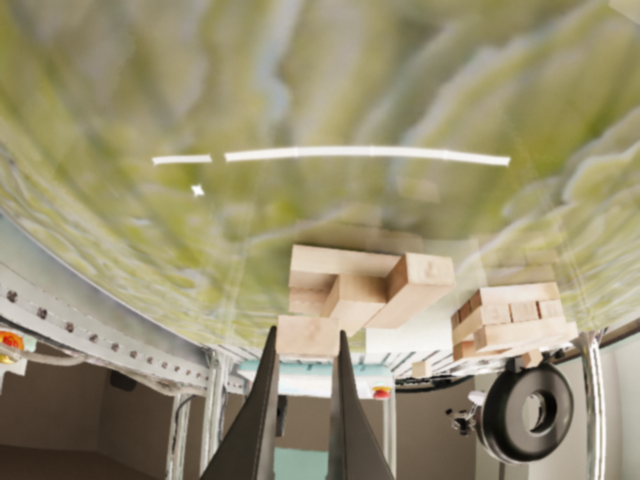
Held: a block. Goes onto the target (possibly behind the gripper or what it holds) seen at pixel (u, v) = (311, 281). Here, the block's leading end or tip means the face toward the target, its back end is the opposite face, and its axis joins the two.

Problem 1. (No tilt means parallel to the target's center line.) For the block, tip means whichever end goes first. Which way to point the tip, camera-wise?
Away from the camera.
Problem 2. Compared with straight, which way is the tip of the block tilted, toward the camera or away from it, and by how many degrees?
Toward the camera, 6°
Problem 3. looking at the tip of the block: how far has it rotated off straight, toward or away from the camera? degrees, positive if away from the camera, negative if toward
-6°
